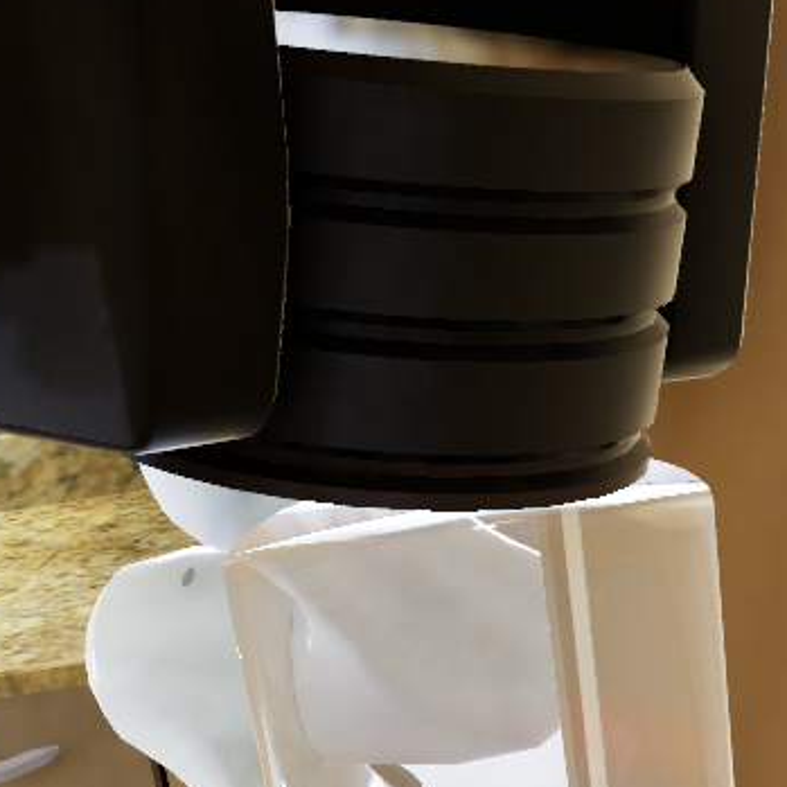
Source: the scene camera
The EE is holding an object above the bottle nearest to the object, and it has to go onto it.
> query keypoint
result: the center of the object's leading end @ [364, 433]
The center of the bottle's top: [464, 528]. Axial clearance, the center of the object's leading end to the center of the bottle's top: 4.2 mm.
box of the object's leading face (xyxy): [76, 368, 647, 516]
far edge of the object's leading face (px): [358, 372]
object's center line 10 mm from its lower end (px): [380, 232]
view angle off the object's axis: 77 degrees
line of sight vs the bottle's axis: 72 degrees
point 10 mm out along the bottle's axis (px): [437, 329]
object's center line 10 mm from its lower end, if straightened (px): [332, 234]
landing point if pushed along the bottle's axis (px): [376, 511]

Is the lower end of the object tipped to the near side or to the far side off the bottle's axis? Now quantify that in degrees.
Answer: 1 degree to the near side

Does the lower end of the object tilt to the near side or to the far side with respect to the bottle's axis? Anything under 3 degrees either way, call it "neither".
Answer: neither

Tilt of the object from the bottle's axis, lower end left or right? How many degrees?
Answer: 14 degrees left

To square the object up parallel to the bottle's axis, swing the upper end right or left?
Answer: left

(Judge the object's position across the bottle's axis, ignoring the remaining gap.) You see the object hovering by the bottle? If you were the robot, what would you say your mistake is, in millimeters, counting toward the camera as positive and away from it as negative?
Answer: -5 mm

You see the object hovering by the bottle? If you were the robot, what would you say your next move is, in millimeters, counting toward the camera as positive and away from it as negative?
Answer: +5 mm

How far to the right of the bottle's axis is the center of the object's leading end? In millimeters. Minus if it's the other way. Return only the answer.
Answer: -4
